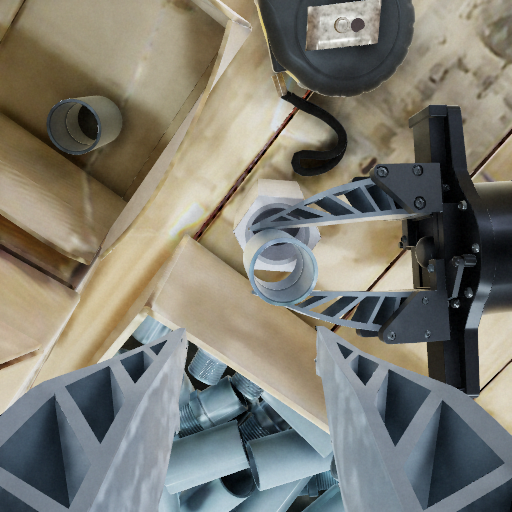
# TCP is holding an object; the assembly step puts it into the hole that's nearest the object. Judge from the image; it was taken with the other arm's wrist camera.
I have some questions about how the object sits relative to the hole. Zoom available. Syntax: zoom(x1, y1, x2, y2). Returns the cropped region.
zoom(190, 160, 370, 340)
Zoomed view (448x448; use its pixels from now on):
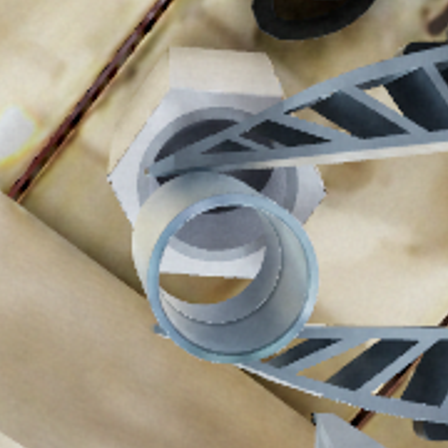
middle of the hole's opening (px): (217, 185)
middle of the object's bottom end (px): (203, 243)
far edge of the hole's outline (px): (224, 250)
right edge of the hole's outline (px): (285, 178)
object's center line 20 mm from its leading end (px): (214, 256)
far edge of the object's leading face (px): (212, 313)
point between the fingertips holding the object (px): (148, 249)
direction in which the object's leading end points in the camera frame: [-0.07, -0.12, 0.99]
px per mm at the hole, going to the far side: 4.4
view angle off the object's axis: 9°
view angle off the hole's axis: 16°
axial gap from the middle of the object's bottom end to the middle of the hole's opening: 35.0 mm
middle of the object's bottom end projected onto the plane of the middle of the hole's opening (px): (199, 194)

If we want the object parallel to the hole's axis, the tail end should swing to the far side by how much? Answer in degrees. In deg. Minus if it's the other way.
10

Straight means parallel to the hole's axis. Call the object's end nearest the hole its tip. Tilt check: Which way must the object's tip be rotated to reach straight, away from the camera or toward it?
The tip must be rotated 10° toward the camera.

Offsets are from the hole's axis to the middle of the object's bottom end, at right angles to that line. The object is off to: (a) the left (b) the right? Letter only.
a

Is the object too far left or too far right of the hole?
left

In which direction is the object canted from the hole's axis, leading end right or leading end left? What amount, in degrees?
left, 5°

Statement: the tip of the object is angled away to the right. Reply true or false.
false

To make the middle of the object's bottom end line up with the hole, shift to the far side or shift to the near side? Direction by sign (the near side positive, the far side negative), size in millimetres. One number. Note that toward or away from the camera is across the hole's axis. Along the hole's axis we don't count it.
1.4
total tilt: 12°
